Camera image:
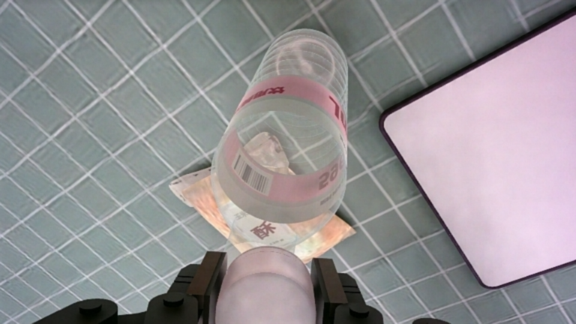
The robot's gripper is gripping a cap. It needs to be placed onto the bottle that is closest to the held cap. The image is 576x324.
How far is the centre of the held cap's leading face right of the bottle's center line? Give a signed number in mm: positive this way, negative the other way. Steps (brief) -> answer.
Leading end at x=267, y=287, bottle at x=255, y=269
Gap along the axis ≈ 7.0 mm
Pushed straight on, it lands at x=270, y=272
Its miss has a component of 15.7 px right
Scale that way ≈ 2.77 px/mm
Offset = 15.7 / 2.77 = 5.7 mm
So: 5.7

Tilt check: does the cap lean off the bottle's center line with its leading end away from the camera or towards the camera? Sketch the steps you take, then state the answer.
If it were straight, the cap would be seen about 48° from end-on
It's seen about 26° from end-on
Its rear end leans 48 - 26 = 22° towards the camera, so its leading end points away from the camera
So: Away

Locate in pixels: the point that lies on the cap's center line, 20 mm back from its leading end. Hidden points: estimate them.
x=265, y=317

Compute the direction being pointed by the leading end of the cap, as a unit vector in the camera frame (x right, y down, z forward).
[-0.02, -0.18, 0.98]

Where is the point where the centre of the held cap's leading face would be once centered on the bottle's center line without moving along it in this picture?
x=251, y=284
